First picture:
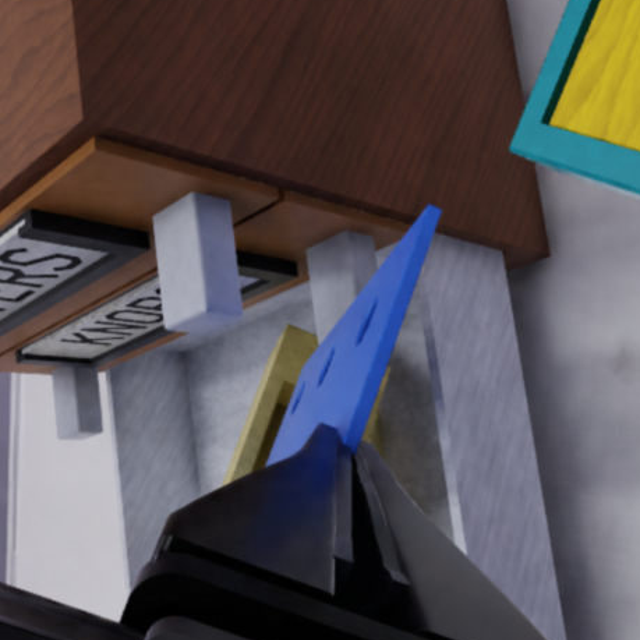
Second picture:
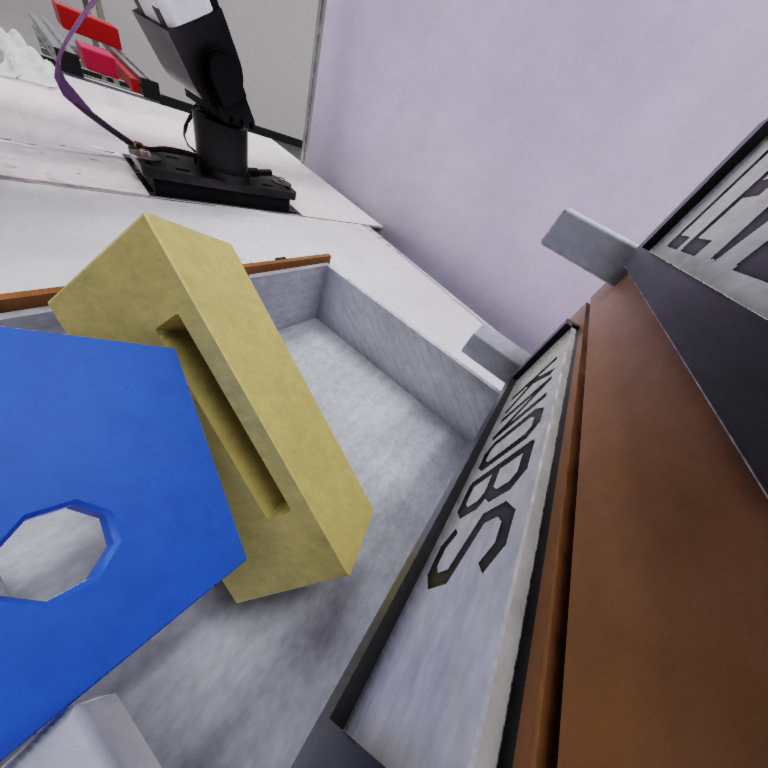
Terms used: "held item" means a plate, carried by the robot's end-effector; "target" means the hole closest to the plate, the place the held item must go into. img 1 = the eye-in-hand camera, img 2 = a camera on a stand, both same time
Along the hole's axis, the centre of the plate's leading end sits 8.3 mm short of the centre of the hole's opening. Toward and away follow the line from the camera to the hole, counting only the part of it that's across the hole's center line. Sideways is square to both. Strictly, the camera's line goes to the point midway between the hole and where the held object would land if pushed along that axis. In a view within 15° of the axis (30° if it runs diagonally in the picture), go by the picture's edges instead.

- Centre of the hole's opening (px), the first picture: (270, 453)
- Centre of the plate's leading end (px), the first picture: (281, 436)
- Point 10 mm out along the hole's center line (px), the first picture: (277, 444)
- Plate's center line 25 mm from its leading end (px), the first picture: (293, 424)
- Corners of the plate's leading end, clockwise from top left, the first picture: (302, 366), (310, 369), (258, 508), (250, 505)
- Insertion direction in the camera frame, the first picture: [-0.29, 0.36, 0.89]
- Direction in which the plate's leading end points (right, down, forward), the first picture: [-0.19, 0.16, 0.97]
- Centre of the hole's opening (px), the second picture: (225, 422)
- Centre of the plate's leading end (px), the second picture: (205, 450)
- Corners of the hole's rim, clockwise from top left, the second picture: (154, 329), (177, 312), (291, 511), (267, 519)
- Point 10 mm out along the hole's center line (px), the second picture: (191, 438)
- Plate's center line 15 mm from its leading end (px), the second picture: (131, 469)
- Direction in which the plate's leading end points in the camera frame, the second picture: [0.27, 0.00, 0.96]
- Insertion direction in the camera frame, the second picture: [0.20, -0.22, 0.95]
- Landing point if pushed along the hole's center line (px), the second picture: (231, 436)
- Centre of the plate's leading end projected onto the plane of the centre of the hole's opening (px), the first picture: (275, 444)

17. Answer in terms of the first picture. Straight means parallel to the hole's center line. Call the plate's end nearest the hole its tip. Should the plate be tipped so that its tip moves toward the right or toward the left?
Its tip should move toward the left.

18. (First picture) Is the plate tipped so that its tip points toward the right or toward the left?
Its tip points toward the right.
